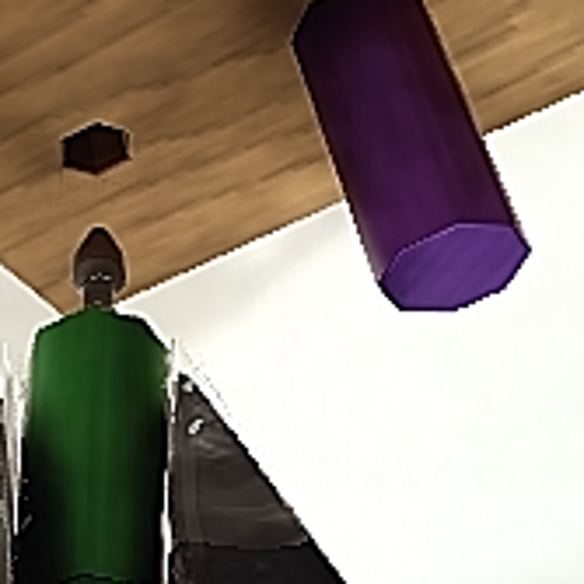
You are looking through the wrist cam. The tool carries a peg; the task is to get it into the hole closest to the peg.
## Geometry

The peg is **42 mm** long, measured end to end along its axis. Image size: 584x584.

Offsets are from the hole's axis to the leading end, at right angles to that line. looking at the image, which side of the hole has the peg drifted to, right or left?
left
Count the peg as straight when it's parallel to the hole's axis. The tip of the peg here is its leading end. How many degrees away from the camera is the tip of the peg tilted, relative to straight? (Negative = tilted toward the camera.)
14°
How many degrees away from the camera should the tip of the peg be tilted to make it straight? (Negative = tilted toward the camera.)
-14°
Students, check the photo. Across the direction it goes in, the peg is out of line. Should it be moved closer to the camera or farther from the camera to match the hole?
Closer
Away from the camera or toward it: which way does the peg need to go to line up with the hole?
toward
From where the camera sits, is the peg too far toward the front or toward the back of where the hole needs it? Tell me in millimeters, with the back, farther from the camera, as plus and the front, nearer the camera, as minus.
+4 mm
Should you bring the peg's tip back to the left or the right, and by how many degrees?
The left, 6°
